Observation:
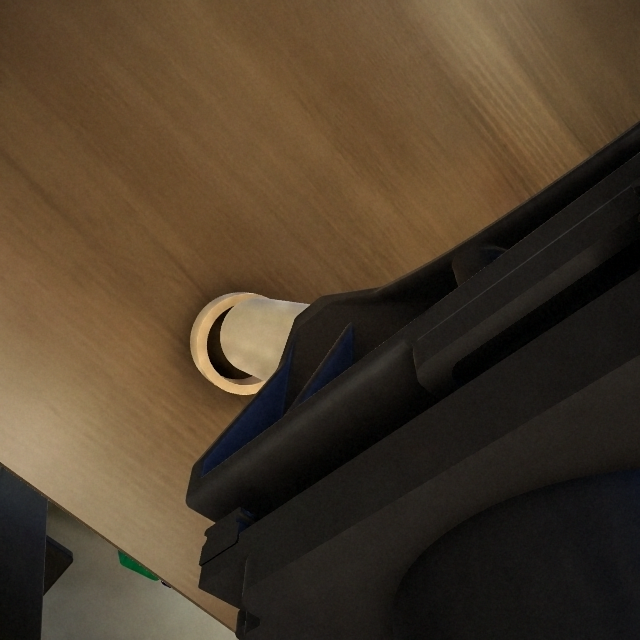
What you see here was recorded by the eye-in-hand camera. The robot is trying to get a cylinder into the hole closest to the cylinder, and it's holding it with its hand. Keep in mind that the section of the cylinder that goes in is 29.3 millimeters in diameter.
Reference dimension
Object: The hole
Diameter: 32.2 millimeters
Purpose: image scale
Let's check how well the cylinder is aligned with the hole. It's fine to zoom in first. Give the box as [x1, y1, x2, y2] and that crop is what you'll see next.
[130, 260, 330, 460]
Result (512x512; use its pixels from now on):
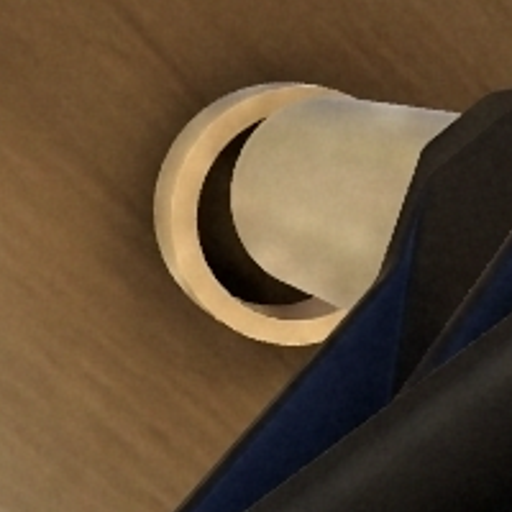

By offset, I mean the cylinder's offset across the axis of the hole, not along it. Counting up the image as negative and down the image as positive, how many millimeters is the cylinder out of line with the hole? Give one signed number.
-4.5 mm

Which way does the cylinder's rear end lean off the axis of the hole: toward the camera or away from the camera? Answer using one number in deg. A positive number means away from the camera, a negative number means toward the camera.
+5

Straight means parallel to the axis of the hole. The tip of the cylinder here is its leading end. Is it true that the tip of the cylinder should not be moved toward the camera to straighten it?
Yes

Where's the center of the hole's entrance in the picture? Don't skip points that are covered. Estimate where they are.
(302, 216)

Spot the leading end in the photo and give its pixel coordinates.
(322, 192)

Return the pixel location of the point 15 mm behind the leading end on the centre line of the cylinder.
(359, 203)

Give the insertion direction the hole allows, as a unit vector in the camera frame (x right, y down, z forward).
[-0.37, -0.07, 0.93]

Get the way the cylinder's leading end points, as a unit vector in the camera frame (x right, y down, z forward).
[-0.44, -0.09, 0.89]

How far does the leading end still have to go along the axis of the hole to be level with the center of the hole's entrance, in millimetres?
6.6 mm

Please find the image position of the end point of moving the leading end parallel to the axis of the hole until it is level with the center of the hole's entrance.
(310, 188)

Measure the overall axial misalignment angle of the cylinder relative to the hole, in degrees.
5
